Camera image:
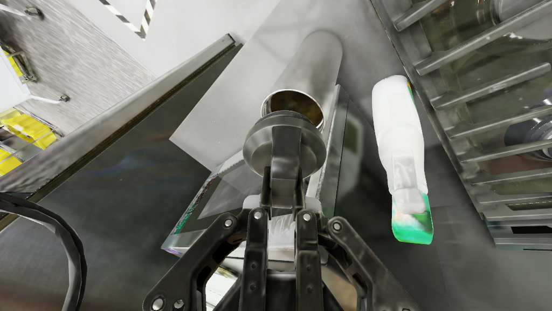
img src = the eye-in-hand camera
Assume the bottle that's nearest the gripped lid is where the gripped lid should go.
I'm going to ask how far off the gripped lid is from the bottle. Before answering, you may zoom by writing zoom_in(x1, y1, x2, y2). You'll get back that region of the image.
zoom_in(190, 40, 380, 230)
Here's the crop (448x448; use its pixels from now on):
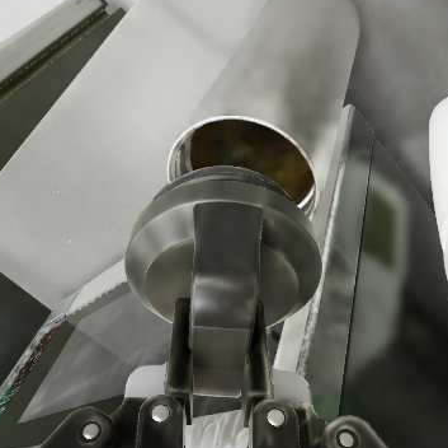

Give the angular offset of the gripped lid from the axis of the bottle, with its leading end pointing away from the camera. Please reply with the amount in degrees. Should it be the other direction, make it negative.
+4

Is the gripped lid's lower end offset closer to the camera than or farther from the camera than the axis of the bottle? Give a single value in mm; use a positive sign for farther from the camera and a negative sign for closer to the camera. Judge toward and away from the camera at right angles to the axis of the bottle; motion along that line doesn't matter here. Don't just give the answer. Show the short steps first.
Leading end at [223, 226], bottle at [239, 189]
Gap along the axis ≈ 27.8 mm
Pushed straight in, it lands at [240, 187]
Its miss has a component of 1.8 px closer to the camera
Scale that way ≈ 1.7 px/mm
Offset = 1.8 / 1.7 = 1.1 mm
Answer: -1.1

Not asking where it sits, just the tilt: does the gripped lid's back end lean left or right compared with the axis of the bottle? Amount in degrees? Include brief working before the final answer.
Leading end at [223, 226]
50 mm back along its center line: [219, 321]
If it were straight, that would be at [184, 316]
The difference has a component of 34.1 px right
At about 2.83 px/mm, that's 34.1 / 2.83 = 12.0 mm
Its back end leans asin(12.0 / 50) = 14° that way, so its leading end points left
Answer: 14° right
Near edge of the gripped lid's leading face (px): [247, 167]
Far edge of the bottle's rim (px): [218, 237]
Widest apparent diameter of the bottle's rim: 150 px
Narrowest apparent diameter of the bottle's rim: 120 px
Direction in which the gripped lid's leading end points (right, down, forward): [0.06, -0.74, 0.67]
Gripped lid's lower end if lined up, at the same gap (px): [222, 227]
